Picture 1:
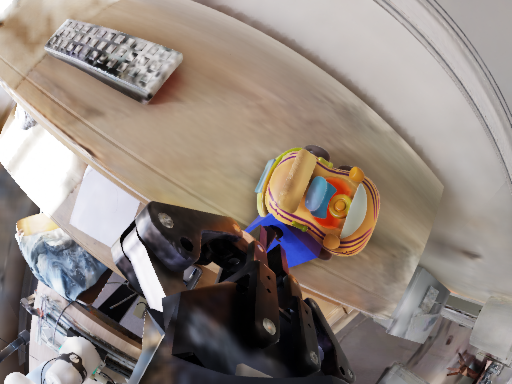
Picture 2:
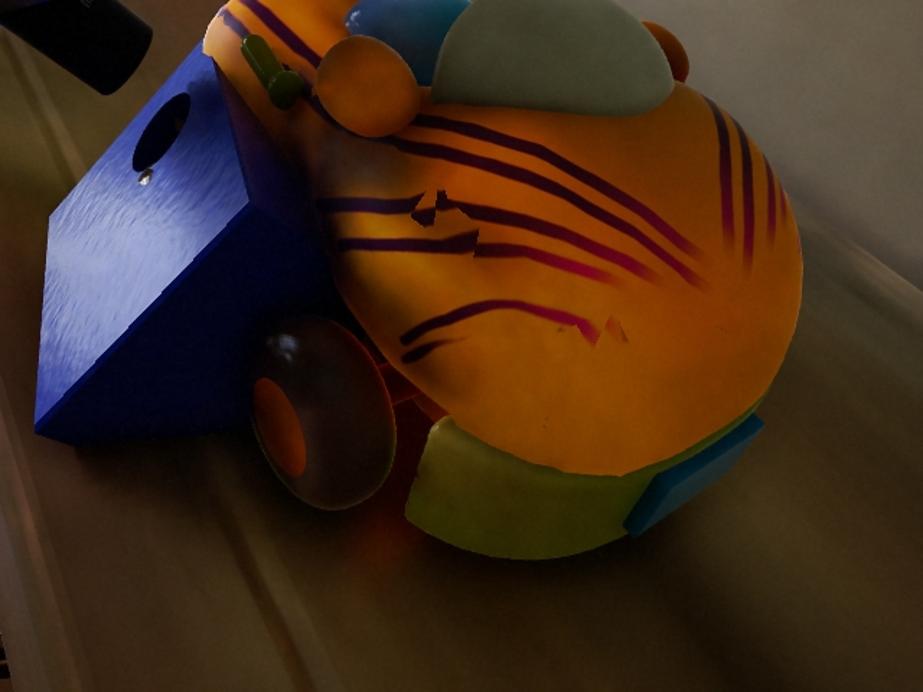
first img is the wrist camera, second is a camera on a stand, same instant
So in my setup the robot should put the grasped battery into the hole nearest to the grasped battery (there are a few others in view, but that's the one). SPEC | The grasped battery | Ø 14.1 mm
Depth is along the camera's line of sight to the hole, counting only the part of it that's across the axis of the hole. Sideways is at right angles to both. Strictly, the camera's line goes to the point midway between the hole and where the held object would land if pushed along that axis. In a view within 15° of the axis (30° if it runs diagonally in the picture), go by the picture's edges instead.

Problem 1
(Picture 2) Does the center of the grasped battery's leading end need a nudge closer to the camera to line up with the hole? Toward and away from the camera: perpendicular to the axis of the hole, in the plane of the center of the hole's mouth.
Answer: yes

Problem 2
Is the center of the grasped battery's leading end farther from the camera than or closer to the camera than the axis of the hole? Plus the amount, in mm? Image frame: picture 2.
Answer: farther, 4.4 mm
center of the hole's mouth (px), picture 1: (274, 232)
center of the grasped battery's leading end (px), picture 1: (268, 232)
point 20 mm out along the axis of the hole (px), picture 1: (264, 248)
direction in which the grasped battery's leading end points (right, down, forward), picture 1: [0.46, -0.53, 0.71]
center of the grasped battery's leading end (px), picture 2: (128, 61)
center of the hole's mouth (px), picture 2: (160, 132)
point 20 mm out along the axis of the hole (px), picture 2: (45, 53)
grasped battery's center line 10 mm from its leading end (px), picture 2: (71, 19)
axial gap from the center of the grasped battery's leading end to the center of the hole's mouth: 9.0 mm
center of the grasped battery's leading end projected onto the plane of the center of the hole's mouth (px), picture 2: (175, 96)
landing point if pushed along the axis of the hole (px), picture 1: (272, 225)
